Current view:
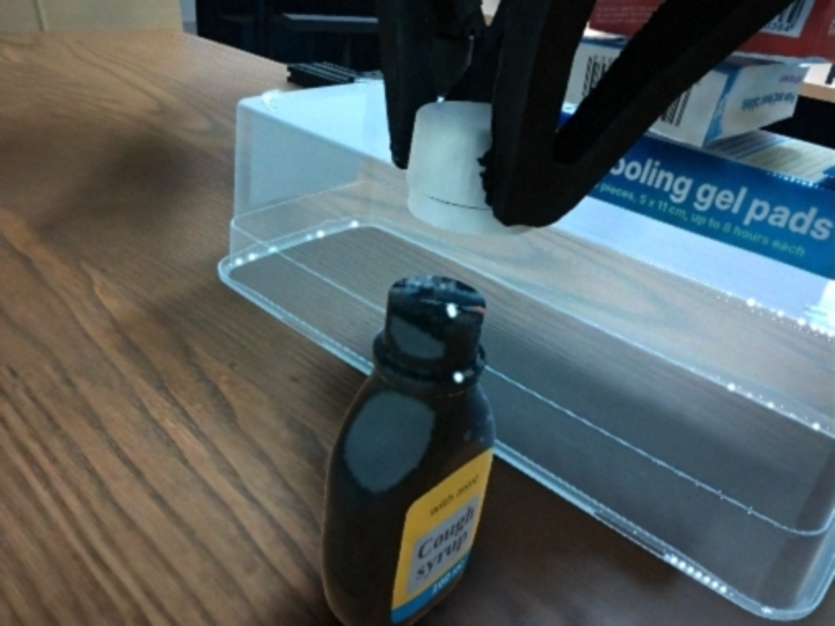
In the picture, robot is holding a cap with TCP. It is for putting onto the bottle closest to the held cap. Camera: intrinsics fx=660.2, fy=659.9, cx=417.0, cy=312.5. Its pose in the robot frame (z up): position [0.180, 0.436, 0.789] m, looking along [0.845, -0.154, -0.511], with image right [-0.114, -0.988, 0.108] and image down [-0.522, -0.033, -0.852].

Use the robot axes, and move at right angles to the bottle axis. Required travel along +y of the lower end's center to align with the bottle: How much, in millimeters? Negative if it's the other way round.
4.4

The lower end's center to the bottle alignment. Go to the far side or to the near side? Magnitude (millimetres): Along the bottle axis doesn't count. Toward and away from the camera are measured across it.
Far side, 3.6 mm
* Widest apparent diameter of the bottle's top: 99 px
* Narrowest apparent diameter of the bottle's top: 48 px

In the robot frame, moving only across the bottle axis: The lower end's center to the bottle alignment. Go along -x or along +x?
+x

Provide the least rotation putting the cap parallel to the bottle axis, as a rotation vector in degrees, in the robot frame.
[0, -4, 0]

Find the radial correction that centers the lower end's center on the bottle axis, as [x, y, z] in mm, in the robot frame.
[4.7, 4.4, 0.0]
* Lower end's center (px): (473, 213)
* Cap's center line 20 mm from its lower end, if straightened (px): (488, 121)
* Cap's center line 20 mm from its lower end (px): (487, 120)

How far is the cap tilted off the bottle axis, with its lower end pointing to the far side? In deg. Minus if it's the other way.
-4

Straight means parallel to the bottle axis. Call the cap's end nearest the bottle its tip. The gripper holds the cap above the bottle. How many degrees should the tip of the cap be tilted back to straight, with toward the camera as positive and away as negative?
-4°
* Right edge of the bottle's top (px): (486, 306)
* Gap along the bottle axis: 24.6 mm
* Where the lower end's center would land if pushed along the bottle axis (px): (457, 309)
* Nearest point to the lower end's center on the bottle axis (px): (450, 203)

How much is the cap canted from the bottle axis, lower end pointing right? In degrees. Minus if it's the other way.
1

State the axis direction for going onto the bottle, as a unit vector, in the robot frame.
[0.00, 0.00, -1.00]
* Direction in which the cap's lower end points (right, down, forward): [-0.10, 0.89, 0.45]
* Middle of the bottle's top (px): (436, 298)
